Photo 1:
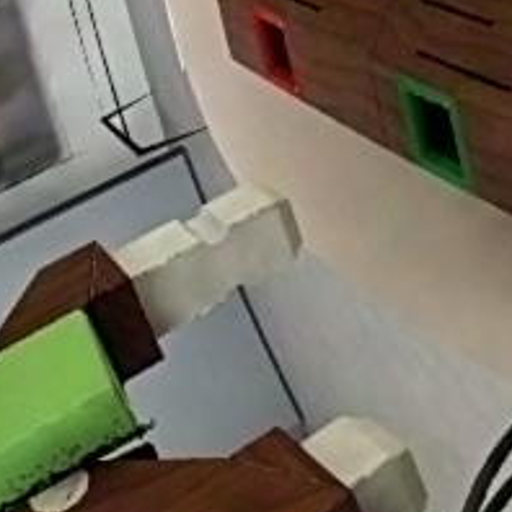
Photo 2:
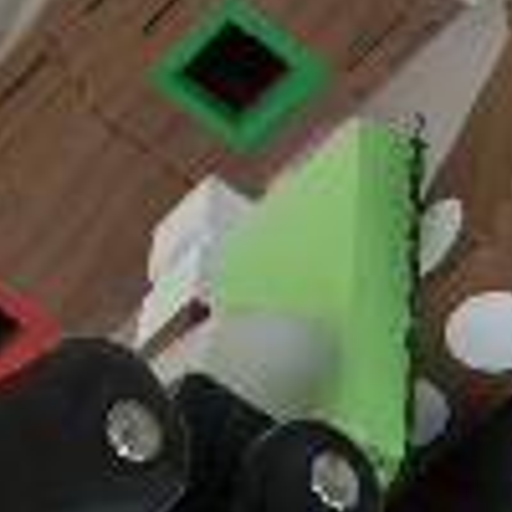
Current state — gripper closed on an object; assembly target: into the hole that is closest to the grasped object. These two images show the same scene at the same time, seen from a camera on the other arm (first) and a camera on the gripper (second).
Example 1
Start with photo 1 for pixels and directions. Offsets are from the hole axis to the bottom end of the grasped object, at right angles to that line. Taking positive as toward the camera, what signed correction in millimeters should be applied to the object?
+2.1 mm
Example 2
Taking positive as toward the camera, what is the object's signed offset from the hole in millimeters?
-2.1 mm
